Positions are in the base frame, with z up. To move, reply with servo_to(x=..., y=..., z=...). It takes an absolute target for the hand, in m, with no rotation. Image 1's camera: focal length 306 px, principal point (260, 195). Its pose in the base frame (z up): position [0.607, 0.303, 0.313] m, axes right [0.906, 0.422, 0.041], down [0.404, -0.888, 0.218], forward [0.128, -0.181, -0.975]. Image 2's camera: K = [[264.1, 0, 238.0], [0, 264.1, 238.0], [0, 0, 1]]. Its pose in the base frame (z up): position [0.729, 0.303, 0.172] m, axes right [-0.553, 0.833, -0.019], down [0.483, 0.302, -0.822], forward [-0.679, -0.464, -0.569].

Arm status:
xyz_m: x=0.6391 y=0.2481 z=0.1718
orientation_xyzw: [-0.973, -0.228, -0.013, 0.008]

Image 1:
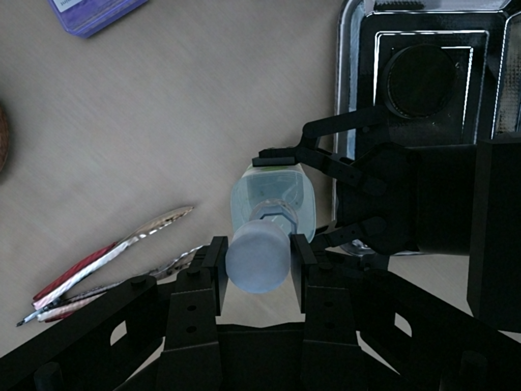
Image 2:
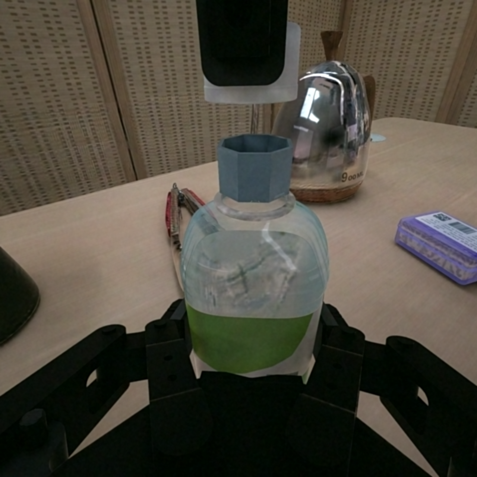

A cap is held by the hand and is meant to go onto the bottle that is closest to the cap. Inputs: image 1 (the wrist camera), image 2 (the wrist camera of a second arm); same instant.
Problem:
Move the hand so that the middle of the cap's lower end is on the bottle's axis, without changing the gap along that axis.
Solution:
servo_to(x=0.6459, y=0.2543, z=0.1718)
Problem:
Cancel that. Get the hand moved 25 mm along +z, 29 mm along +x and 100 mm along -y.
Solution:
servo_to(x=0.6681, y=0.1481, z=0.1968)
